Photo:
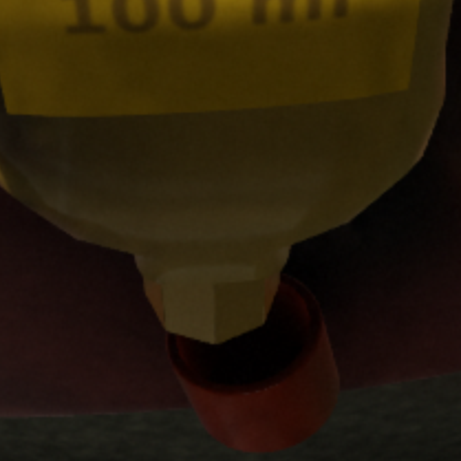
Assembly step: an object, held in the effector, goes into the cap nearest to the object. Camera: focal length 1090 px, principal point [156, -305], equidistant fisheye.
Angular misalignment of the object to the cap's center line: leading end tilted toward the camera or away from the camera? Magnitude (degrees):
away, 6 deg
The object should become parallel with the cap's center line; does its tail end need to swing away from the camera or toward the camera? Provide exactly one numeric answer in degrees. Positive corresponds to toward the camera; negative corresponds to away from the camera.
-6
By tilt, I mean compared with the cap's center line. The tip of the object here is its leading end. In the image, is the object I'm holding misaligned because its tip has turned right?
No
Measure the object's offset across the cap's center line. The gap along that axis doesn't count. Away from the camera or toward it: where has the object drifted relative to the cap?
Toward it
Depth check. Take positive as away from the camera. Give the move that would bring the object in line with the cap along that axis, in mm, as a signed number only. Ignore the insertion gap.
+1
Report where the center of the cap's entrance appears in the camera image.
[242, 328]
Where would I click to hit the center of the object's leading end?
[212, 288]
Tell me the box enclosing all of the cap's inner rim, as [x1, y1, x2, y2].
[176, 275, 309, 385]
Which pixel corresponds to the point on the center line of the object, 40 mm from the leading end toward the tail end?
[203, 69]
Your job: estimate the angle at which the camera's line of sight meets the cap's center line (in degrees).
33 deg
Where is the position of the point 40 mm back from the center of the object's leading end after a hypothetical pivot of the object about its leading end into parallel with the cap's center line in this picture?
[123, 59]
